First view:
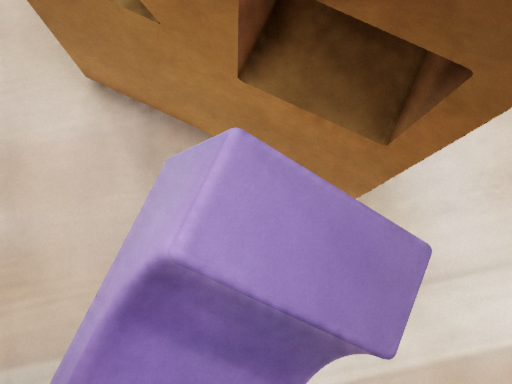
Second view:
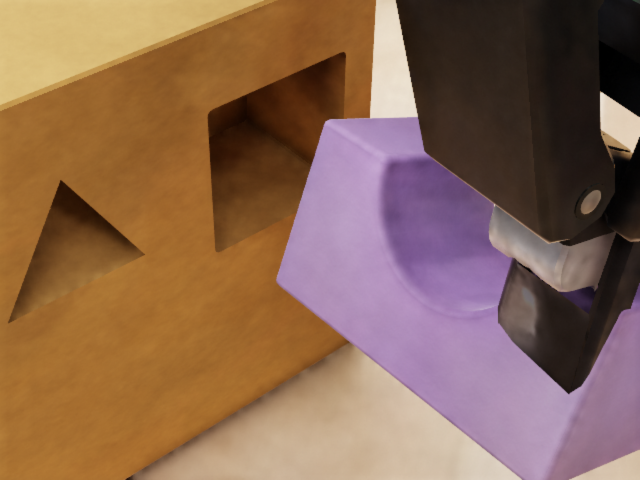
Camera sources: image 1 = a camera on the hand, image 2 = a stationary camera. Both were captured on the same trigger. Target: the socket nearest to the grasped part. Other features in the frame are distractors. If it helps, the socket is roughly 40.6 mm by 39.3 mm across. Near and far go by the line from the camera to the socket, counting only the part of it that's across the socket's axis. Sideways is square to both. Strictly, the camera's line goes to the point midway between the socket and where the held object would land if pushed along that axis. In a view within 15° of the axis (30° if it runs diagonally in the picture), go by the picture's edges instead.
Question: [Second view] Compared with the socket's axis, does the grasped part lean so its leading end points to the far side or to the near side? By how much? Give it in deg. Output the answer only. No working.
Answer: Far side, 1 degree

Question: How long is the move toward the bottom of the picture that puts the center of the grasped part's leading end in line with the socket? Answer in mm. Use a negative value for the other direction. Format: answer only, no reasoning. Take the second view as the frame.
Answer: 2.7

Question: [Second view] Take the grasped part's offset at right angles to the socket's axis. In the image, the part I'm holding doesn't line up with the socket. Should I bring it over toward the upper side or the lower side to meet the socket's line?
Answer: lower

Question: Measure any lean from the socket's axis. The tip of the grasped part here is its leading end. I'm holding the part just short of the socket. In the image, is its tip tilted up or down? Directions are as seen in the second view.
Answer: Down

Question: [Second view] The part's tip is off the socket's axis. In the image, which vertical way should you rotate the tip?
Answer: Up

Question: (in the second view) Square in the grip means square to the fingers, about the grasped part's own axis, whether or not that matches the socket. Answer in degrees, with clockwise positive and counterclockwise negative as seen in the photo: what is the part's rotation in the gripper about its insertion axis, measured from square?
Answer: +11°

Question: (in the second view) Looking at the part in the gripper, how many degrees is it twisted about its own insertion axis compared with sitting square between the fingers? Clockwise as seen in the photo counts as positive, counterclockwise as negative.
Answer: 11°

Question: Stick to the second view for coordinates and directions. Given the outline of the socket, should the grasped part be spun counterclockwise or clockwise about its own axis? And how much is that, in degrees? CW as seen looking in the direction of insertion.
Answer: Counterclockwise, 22 degrees
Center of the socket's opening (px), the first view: x=328, y=76
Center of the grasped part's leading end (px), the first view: x=284, y=194
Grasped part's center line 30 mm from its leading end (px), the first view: x=212, y=354
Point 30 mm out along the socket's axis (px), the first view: x=265, y=214
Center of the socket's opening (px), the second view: x=279, y=153
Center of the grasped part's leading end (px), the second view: x=358, y=196
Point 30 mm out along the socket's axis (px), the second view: x=366, y=217
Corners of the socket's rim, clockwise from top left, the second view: x=207, y=111, x=346, y=50, x=341, y=188, x=215, y=254
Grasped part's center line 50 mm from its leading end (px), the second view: x=531, y=314
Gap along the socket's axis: 25.7 mm
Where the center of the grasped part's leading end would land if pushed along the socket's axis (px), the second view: x=285, y=142
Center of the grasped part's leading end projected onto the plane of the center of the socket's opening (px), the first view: x=338, y=74
